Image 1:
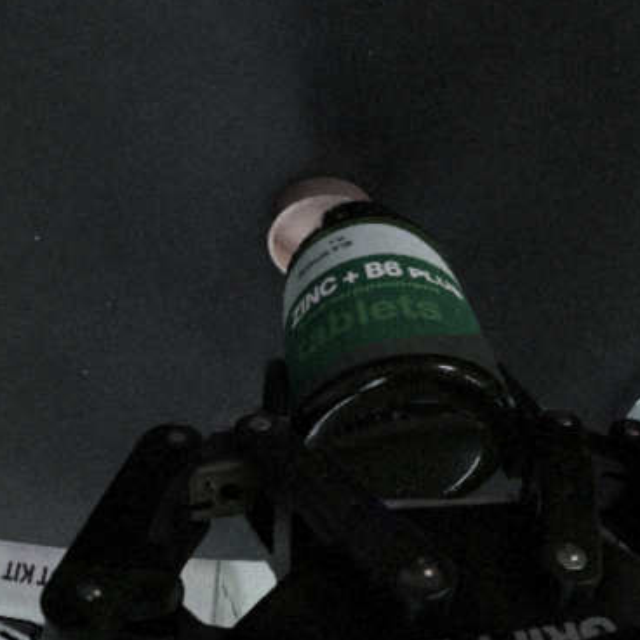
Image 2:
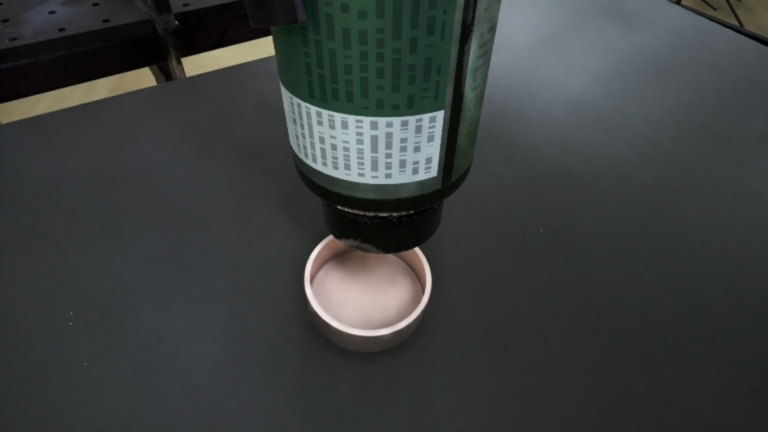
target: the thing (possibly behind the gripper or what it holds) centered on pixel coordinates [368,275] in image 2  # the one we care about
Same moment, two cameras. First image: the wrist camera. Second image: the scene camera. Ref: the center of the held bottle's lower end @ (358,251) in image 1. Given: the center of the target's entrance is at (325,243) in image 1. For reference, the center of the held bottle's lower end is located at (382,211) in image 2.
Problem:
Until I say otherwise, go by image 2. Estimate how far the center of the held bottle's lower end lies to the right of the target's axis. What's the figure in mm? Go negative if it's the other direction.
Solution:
3.0
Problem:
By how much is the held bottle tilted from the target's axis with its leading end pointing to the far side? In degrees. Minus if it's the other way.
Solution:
-8
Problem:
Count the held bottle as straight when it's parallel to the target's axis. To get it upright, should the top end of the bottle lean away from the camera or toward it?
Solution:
toward
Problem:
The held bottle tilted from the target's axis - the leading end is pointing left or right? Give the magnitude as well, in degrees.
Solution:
5 deg right
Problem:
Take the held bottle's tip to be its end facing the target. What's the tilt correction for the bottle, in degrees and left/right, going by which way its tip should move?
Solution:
5° left
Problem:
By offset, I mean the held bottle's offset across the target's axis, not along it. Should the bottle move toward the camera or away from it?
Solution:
toward
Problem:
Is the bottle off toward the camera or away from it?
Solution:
away
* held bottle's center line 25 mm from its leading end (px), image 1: (366,282)
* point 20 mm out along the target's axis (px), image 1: (326,270)
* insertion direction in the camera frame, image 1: [0.04, -0.76, 0.65]
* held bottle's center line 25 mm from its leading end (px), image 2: (382,160)
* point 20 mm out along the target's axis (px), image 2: (371,247)
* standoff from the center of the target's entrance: 21.4 mm
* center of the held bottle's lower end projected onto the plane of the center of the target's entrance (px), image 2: (379,242)
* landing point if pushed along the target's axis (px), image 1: (354,223)
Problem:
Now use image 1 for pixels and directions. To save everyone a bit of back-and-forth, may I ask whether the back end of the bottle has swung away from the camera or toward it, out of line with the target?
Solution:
Toward
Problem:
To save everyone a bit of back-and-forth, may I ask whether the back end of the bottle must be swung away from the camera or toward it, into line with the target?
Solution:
Away
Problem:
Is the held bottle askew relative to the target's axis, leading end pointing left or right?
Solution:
left
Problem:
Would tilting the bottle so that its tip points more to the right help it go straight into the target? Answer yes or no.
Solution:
yes
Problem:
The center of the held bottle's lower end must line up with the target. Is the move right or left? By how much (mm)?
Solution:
14.6 mm left
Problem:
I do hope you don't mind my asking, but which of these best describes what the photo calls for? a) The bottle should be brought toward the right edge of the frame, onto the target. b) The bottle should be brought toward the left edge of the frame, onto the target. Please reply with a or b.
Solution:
b
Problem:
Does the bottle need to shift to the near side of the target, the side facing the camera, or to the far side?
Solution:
far
